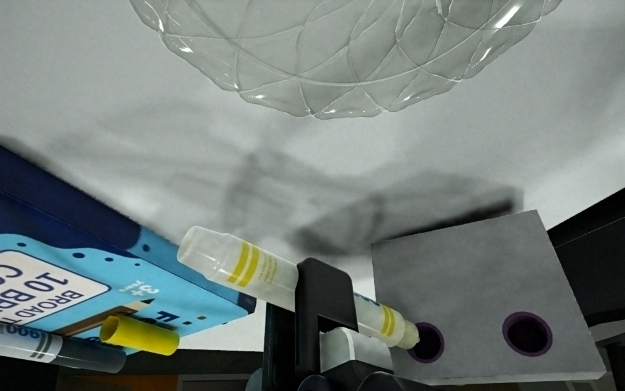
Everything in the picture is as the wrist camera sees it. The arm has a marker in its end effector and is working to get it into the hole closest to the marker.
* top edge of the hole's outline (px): (421, 325)
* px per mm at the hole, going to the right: 2.1
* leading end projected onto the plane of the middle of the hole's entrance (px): (424, 345)
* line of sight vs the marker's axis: 37 degrees
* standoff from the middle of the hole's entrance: 12 mm
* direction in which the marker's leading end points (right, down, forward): [0.75, 0.46, 0.47]
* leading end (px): (418, 339)
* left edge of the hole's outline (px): (408, 343)
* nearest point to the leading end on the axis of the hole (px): (418, 336)
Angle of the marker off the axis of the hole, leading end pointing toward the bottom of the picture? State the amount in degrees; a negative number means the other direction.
+5
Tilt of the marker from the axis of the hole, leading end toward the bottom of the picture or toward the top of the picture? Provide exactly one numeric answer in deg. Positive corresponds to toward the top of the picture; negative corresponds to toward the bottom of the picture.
-5
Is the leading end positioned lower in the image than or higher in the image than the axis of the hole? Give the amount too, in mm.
lower, 1 mm
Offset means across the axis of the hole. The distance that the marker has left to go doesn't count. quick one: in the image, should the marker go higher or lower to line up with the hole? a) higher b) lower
a
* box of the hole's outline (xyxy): [408, 325, 440, 359]
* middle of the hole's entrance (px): (424, 342)
